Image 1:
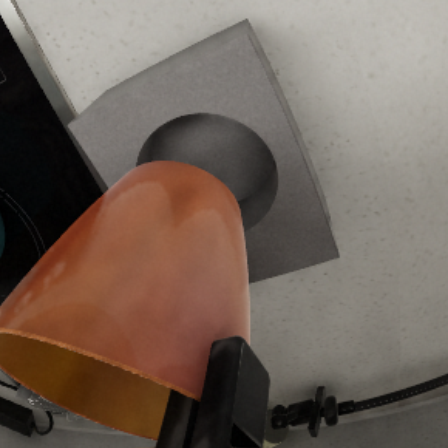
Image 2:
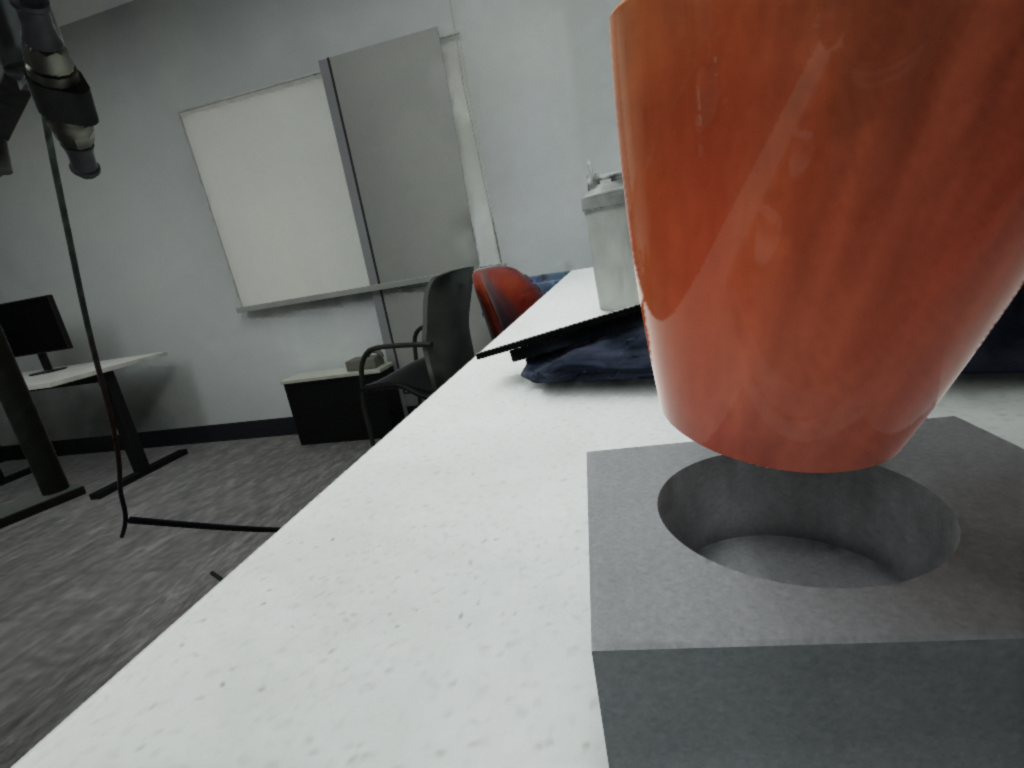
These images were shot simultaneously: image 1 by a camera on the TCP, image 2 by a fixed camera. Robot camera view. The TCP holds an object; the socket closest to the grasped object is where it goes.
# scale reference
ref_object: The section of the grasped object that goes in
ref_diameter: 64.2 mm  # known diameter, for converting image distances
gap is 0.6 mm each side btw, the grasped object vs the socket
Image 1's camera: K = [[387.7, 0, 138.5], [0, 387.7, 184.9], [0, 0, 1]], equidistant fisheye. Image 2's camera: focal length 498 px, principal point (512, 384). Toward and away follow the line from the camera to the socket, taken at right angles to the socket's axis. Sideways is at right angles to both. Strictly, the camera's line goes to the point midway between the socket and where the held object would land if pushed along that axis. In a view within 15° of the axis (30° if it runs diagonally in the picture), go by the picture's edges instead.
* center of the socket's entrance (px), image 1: (205, 181)
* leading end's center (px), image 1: (178, 210)
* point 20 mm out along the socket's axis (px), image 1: (200, 206)
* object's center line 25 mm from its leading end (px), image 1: (159, 259)
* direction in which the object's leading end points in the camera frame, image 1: [0.32, -0.65, 0.68]
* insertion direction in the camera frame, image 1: [0.26, -0.51, 0.82]
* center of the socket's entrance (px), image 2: (789, 502)
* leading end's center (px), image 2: (770, 412)
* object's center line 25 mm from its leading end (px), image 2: (791, 309)
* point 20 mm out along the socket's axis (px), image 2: (787, 430)
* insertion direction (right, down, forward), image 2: [0.16, 0.95, 0.26]
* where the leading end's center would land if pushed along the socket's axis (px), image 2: (774, 516)
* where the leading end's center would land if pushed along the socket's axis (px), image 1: (188, 175)

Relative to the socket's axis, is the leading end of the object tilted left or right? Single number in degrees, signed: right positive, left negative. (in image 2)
-10

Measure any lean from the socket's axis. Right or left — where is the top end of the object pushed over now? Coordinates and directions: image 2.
It is pushed over to the right.

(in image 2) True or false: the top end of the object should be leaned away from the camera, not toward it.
True

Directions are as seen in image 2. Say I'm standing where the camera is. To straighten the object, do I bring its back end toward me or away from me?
Away

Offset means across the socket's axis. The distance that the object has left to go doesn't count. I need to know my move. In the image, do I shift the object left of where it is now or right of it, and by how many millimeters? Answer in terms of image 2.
Right of it, 3.5 mm

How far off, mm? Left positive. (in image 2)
3.5 mm

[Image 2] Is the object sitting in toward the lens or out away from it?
in

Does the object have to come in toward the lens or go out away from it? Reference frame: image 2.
out
